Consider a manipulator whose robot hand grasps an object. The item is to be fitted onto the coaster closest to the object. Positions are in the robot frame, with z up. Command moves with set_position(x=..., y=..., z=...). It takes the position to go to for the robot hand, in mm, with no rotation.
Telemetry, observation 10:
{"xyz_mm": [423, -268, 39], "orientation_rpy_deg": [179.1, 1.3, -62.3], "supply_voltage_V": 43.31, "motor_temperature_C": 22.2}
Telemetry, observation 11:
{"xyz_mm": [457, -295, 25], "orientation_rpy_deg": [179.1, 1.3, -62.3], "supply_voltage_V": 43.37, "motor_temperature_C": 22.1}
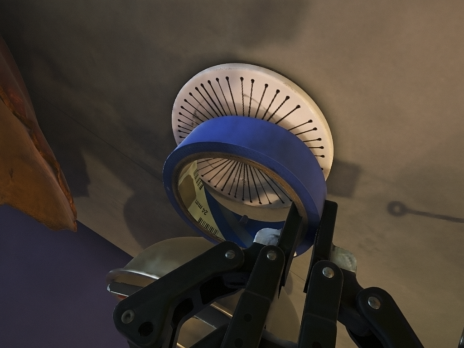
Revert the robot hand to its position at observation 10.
set_position(x=423, y=-268, z=39)
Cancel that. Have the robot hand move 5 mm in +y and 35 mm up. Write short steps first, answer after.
Now at [457, -295, 25]
Move by [0, 5, 35]
x: 457 + 0 = 457
y: -295 + 5 = -290
z: 25 + 35 = 60
Final answer: set_position(x=457, y=-290, z=60)
